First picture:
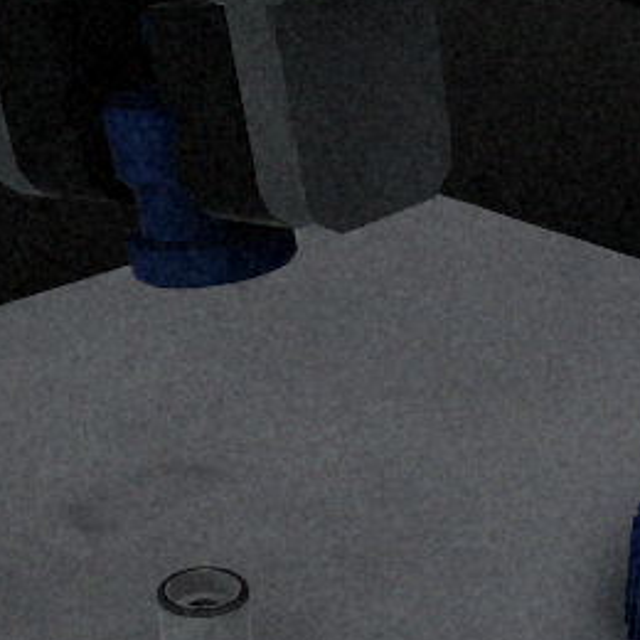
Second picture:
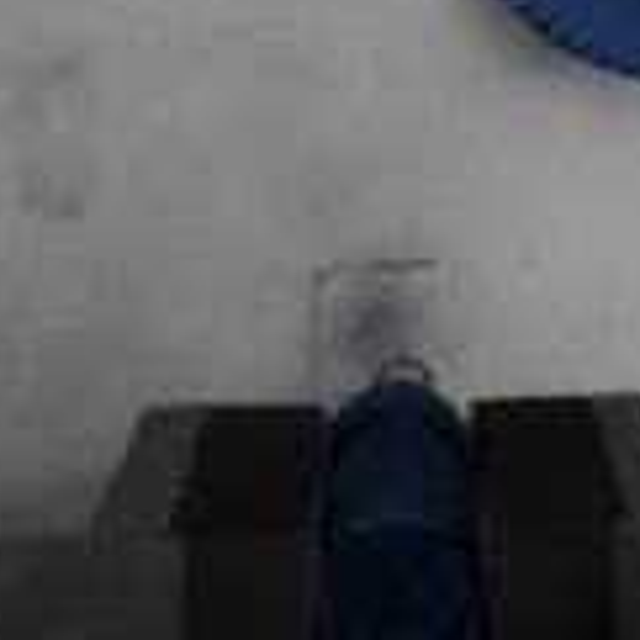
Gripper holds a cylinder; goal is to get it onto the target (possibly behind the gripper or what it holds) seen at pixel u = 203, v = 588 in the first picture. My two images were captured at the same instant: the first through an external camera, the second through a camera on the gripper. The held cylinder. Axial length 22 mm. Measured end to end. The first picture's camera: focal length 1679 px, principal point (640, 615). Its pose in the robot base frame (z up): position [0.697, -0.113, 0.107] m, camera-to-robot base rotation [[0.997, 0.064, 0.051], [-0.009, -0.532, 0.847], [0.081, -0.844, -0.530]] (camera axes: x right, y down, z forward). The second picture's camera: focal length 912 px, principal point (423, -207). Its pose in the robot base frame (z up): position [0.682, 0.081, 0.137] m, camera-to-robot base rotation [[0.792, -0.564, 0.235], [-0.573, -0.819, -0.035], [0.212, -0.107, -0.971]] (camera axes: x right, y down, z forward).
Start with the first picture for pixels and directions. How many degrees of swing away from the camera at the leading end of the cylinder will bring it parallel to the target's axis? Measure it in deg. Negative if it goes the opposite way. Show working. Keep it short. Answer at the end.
If it were straight, the cylinder would be seen about 69° from end-on
It's seen about 75° from end-on
Its rear end leans 75 - 69 = 6° further from the camera, so its leading end points nearer to the camera
=> 6

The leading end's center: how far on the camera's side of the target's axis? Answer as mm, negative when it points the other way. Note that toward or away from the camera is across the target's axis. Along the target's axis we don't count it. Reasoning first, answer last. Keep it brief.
The first picture: leading end at (216, 265), target at (203, 588)
The second picture: leading end at (395, 461), target at (402, 398)
Let g be the gap along the axis, d the offset away from the first picture's camera, and s the offset to the right in the first picture
s ≈ 2.9 mm
In the first picture it looks 28.6 mm out along the axis: 0.85 g + 0.52 d - 0.01 s = 28.6
In the second picture it looks 4.1 mm out along the axis: 0.49 g - 0.77 d - 0.42 s = 4.1
Solving: g = 27.3 mm, d = 10.5 mm
=> -10.5

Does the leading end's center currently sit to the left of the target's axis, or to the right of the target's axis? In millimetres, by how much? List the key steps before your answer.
Leading end at (216, 265), target at (203, 588)
Gap along the axis ≈ 27.2 mm
Pushed straight on, it lands at (231, 531)
Its miss has a component of 31.2 px to the right
Scale that way ≈ 10.85 px/mm
Offset = 31.2 / 10.85 = 2.9 mm
=> 2.9 mm right
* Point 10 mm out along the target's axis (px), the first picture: (197, 492)
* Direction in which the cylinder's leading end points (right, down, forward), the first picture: [0.09, 0.87, 0.48]
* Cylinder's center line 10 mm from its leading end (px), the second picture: (396, 546)
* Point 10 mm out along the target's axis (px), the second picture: (420, 447)
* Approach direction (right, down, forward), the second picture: [-0.21, 0.11, 0.97]
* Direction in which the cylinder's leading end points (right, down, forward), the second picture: [-0.04, 0.06, 1.00]
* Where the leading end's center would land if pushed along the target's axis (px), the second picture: (353, 323)
